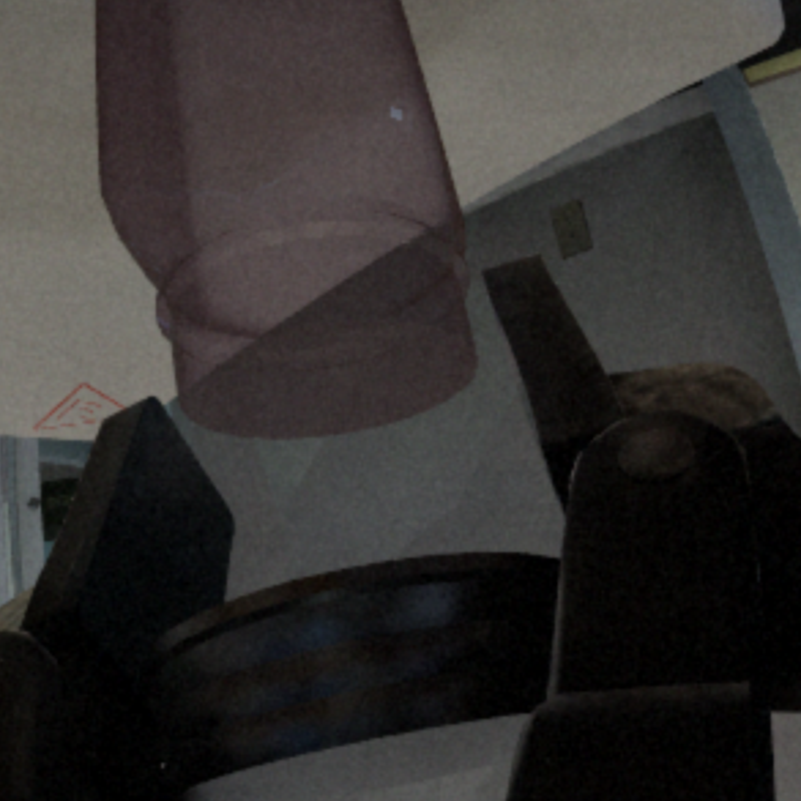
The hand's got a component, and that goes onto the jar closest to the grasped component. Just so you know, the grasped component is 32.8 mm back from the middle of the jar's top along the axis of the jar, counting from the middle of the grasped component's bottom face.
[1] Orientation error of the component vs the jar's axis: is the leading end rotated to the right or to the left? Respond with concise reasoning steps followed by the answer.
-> Leading end at [370, 642]
10 mm back along its center line: [390, 747]
If it were straight, that would be at [385, 748]
The difference has a component of 4.8 px to the right
At about 10.85 px/mm, that's 4.8 / 10.85 = 0.4 mm
Its rear end leans asin(0.4 / 10) = 2° that way, so its leading end points to the left
=> left
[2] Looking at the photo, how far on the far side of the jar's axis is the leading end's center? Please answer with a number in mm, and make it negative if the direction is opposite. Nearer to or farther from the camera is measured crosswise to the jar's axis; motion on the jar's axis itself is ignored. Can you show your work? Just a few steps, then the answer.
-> Leading end at [370, 642], jar at [330, 388]
Gap along the axis ≈ 32.8 mm
Pushed straight on, it lands at [326, 322]
Its miss has a component of 64.9 px nearer to the camera
Scale that way ≈ 3.48 px/mm
Offset = 64.9 / 3.48 = 18.6 mm
=> -18.6
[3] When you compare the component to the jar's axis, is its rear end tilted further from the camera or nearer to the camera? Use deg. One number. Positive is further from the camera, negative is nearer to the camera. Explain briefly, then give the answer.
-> If it were straight, the component would be seen about 86° from end-on
It's seen about 76° from end-on
Its rear end leans 86 - 76 = 10° nearer to the camera, so its leading end points further from the camera
=> -10
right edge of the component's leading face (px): [595, 600]
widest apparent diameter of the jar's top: 304 px
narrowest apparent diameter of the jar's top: 111 px
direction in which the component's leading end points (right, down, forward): [-0.19, -0.94, 0.27]
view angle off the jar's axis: 69°
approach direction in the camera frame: [-0.14, -0.99, 0.09]
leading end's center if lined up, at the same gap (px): [367, 654]
